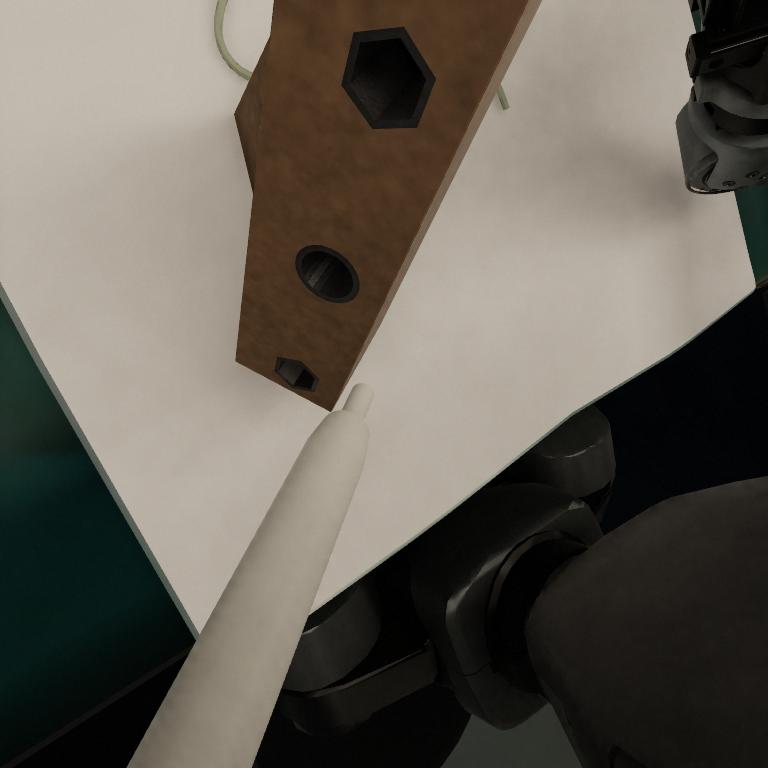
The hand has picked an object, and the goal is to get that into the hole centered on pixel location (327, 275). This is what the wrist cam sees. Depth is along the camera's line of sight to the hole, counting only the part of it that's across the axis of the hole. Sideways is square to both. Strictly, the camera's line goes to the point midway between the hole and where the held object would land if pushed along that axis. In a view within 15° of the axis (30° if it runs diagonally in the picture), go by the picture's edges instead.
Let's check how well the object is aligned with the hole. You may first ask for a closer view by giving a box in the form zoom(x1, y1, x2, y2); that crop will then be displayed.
zoom(170, 240, 540, 610)
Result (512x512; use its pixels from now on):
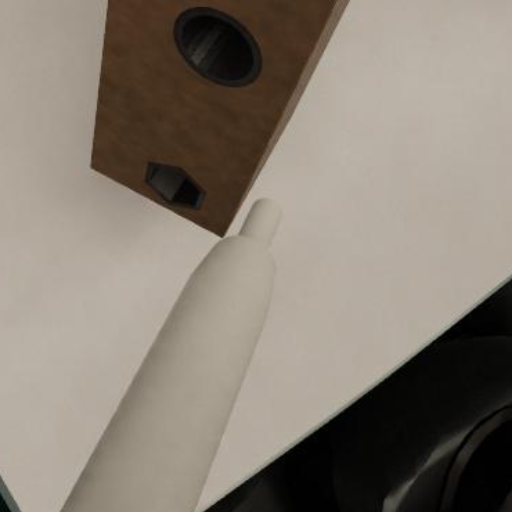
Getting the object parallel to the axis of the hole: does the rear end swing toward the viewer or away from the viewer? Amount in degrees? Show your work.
If it were straight, the object would be seen about 57° from end-on
It's seen about 37° from end-on
Its rear end leans 57 - 37 = 20° toward the viewer, so its leading end points away from the viewer
Final answer: 20° away
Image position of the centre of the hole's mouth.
(217, 49)
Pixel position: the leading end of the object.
(267, 211)
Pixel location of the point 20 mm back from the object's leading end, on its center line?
(231, 289)
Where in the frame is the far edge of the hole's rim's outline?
(206, 72)
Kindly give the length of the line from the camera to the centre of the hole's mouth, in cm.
13.0 cm
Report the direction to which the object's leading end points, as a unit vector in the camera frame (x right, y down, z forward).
[0.22, -0.53, 0.82]
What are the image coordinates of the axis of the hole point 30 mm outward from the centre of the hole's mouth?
(133, 166)
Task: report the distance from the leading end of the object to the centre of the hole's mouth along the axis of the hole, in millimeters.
25.0
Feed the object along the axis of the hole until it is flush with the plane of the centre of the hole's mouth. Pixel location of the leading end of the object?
(320, 110)
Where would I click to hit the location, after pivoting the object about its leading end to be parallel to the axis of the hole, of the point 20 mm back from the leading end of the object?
(213, 313)
